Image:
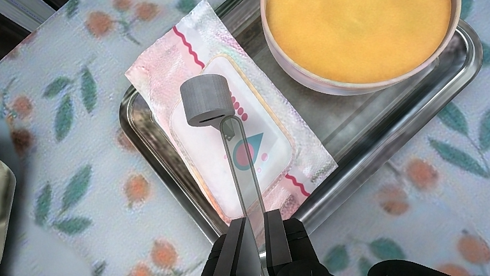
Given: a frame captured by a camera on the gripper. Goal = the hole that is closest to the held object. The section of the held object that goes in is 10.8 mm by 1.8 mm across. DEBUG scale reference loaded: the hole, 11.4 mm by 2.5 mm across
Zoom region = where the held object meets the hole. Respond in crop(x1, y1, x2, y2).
crop(160, 80, 280, 200)
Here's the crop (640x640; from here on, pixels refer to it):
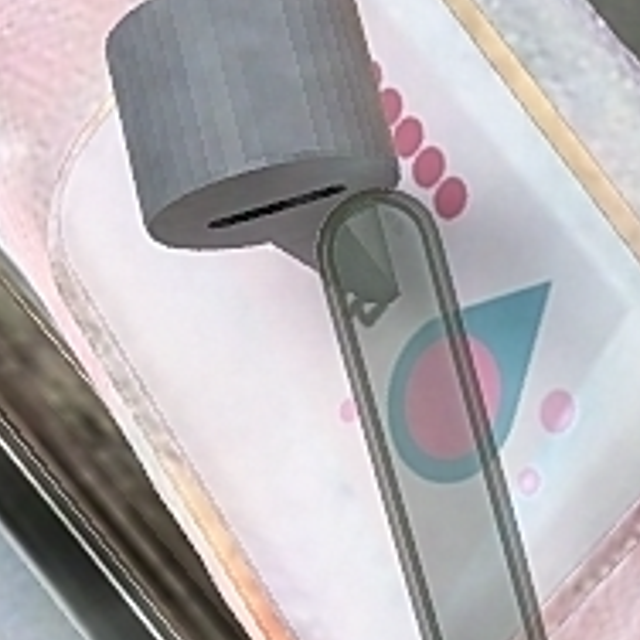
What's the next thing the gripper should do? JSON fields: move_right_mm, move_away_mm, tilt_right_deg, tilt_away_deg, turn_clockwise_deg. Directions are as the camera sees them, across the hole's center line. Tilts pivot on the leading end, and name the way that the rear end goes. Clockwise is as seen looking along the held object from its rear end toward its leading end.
{"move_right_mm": -6.8, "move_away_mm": 0.6, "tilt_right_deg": -1, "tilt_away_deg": -10, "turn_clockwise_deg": 19}
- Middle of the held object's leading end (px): (361, 190)
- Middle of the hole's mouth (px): (276, 207)
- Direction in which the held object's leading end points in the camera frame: [-0.27, -0.96, -0.01]
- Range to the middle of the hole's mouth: 9.2 cm
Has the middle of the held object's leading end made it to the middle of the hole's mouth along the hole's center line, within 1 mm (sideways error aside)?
Yes
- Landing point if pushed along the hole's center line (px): (359, 184)
